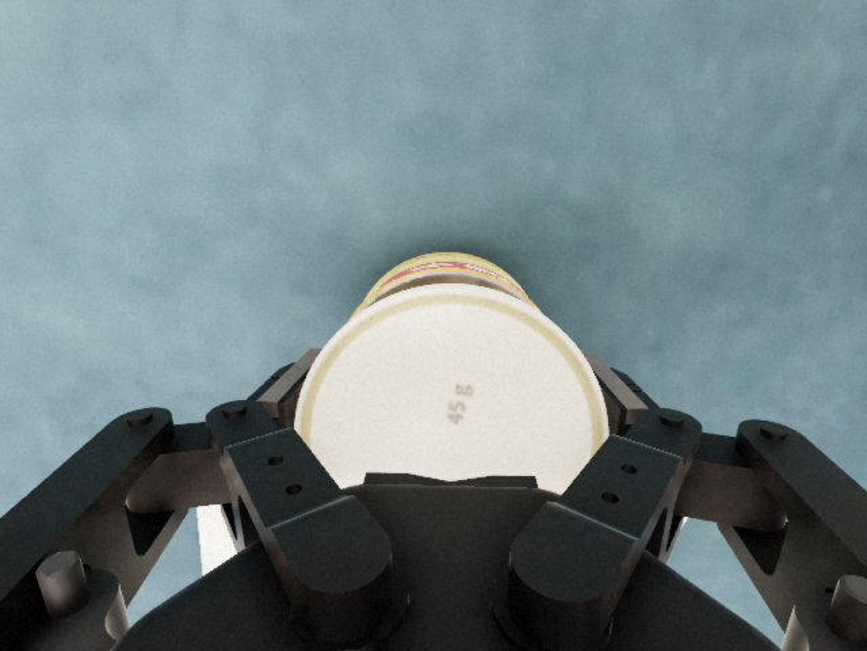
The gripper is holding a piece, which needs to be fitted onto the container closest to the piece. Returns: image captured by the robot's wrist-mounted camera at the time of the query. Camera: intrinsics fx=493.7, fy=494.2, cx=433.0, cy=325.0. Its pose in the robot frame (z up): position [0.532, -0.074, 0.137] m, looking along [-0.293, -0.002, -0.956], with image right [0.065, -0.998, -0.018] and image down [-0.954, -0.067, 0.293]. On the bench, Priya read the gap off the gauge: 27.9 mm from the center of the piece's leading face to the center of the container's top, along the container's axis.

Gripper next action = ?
Tilt the piece's tail end 7° away from the camera, pivoting on its leading end. Move the piece 1 mm towards the camera. Then guide it straight on.
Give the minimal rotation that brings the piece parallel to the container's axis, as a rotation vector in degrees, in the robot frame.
[1, -7, 0]
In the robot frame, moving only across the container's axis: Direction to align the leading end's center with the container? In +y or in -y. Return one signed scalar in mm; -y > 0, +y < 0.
-1
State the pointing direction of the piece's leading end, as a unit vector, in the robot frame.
[-0.12, -0.02, -0.99]
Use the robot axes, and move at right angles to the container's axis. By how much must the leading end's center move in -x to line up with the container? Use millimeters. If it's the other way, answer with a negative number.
-1
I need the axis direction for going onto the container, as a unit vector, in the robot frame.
[0.00, 0.00, -1.00]
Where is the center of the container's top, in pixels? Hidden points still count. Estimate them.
(447, 383)
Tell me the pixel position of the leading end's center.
(449, 430)
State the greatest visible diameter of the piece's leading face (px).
294 px
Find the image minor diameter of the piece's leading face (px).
278 px
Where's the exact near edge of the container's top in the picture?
(444, 267)
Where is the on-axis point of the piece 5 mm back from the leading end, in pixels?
(449, 438)
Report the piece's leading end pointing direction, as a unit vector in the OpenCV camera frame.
[0.03, -0.17, 0.98]
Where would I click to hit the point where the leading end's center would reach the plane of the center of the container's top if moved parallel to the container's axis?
(448, 385)
